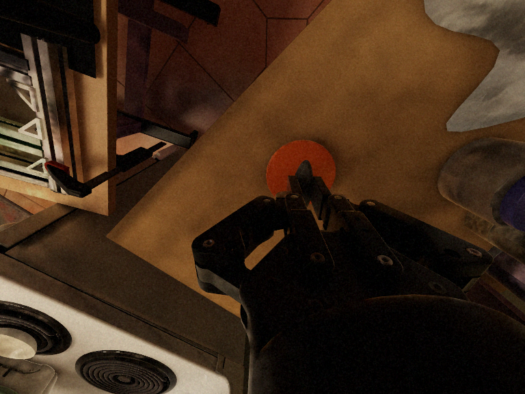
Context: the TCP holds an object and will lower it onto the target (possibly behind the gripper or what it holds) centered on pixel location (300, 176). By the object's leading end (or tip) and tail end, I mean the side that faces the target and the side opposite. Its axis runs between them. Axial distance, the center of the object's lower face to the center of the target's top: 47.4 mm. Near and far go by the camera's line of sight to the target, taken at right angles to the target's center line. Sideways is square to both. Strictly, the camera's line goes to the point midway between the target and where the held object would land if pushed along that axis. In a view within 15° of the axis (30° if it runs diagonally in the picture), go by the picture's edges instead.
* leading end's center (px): (302, 187)
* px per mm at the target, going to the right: 0.9
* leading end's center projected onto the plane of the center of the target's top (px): (294, 170)

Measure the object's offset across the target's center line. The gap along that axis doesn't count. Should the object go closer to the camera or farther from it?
Farther

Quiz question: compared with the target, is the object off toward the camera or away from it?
Toward it

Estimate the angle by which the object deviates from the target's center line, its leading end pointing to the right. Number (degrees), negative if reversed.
0
